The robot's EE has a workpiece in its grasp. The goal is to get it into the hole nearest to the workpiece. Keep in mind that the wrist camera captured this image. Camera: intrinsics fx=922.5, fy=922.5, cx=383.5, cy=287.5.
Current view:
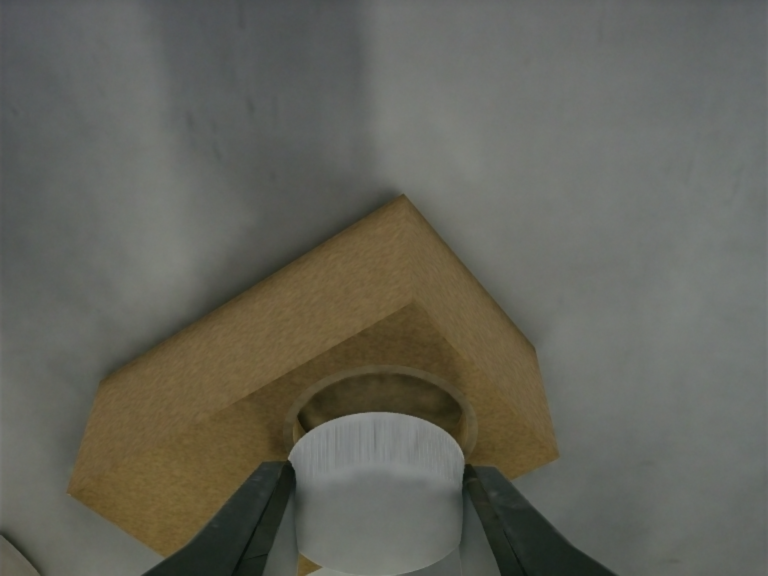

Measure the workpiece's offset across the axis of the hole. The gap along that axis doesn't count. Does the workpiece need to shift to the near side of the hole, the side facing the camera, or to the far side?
far
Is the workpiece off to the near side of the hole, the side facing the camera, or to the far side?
near
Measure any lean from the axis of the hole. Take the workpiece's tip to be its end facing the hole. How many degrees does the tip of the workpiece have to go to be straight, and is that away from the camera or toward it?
4°, away from the camera
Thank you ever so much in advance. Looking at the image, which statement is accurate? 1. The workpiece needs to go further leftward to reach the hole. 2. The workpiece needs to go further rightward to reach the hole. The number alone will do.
2
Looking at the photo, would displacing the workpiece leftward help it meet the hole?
No
